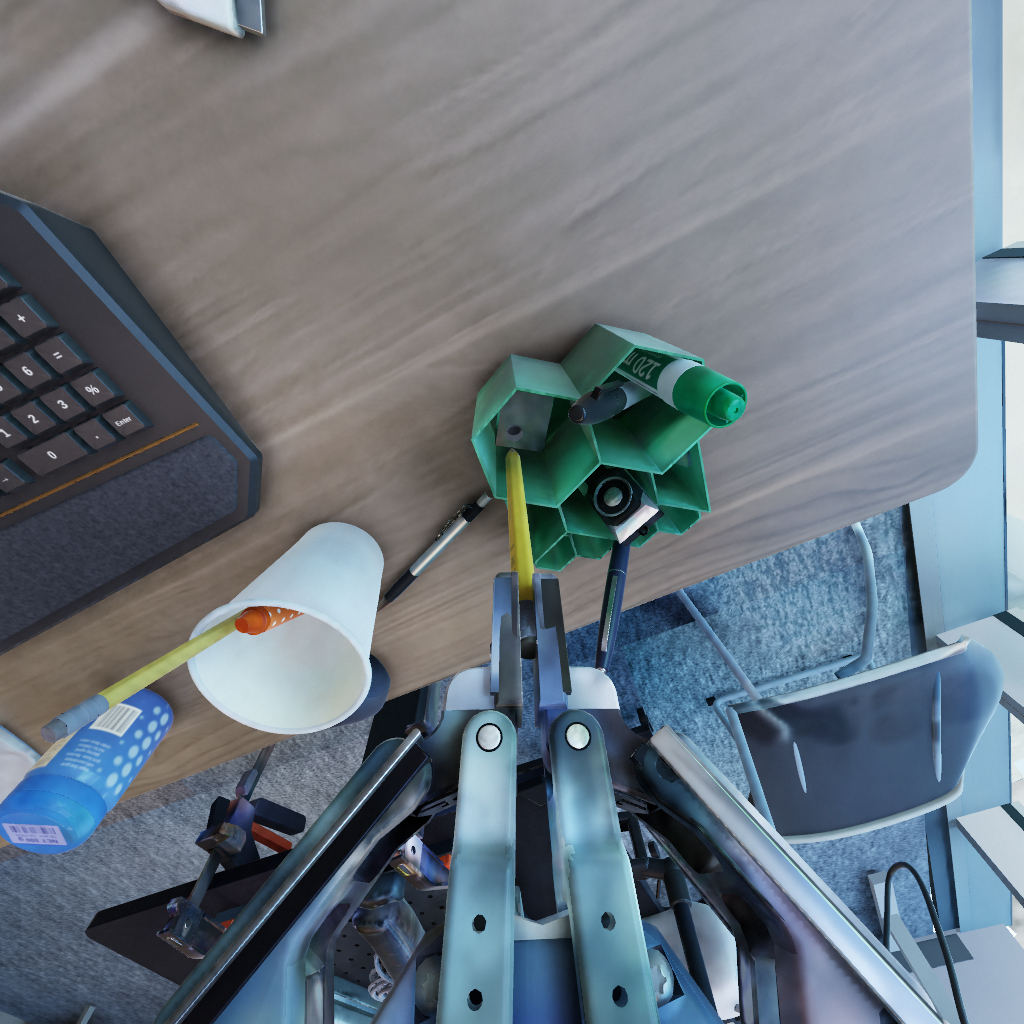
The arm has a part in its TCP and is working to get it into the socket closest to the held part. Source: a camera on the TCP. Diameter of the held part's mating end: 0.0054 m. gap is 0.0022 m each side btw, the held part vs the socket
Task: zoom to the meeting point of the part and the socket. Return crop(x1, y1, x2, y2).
crop(440, 400, 540, 500)
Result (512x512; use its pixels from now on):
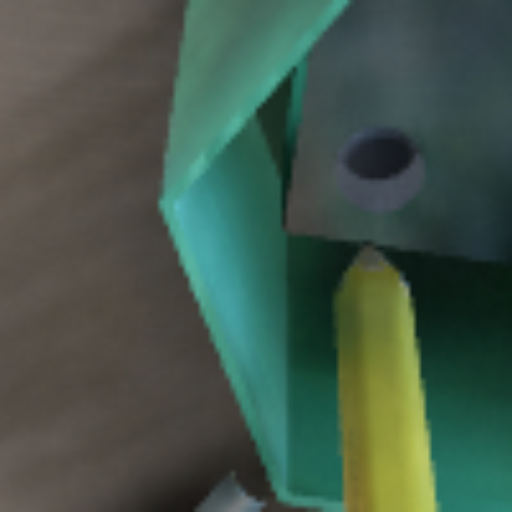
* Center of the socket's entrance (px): [379, 170]
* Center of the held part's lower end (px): [367, 242]
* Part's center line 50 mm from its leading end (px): [384, 440]
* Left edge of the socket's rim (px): [335, 174]
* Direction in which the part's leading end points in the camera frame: [-0.03, -0.46, 0.89]
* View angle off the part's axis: 20 degrees
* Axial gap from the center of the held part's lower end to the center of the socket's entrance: 12.9 mm
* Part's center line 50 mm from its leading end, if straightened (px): [382, 432]
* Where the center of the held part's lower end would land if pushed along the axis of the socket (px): [364, 203]

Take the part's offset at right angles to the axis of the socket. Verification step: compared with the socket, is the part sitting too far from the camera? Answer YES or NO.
YES

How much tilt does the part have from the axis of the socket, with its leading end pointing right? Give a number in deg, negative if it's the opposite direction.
0

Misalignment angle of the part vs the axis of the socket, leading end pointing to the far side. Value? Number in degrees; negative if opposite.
-1
